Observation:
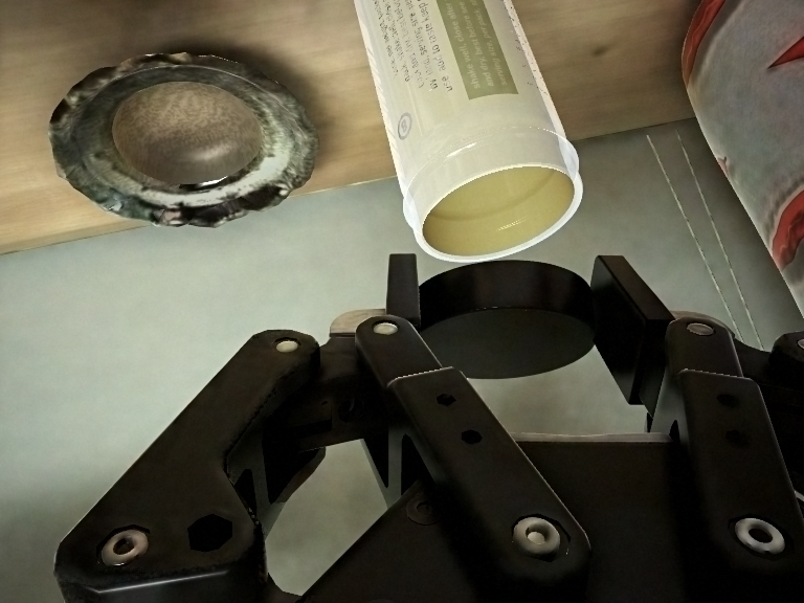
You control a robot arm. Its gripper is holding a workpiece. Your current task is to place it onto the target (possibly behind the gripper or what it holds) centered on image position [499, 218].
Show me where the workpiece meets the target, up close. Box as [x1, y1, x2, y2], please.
[360, 40, 670, 350]
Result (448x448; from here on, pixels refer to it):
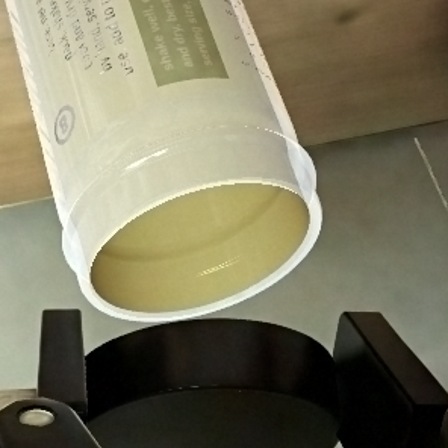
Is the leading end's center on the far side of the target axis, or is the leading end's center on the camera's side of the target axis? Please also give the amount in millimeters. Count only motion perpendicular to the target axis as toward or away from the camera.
far side, 16.6 mm
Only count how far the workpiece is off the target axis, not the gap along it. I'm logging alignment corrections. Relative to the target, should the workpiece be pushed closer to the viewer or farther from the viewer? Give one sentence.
It should be pushed closer to the viewer.
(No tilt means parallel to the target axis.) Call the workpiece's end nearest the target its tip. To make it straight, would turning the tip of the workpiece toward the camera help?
Yes
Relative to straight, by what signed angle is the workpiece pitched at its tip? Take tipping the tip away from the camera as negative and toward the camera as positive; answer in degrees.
-4°
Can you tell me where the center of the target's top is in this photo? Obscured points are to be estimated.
[201, 257]
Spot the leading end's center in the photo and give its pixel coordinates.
[198, 384]
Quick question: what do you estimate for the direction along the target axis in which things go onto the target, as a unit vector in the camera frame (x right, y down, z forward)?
[-0.20, -0.88, 0.43]
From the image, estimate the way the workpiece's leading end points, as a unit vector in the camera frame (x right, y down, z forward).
[0.00, -0.89, 0.45]
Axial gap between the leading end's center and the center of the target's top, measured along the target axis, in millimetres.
16.9 mm
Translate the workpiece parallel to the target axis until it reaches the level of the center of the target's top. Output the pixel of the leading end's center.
[176, 310]
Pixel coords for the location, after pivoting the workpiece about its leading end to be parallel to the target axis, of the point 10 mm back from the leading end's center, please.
[213, 431]
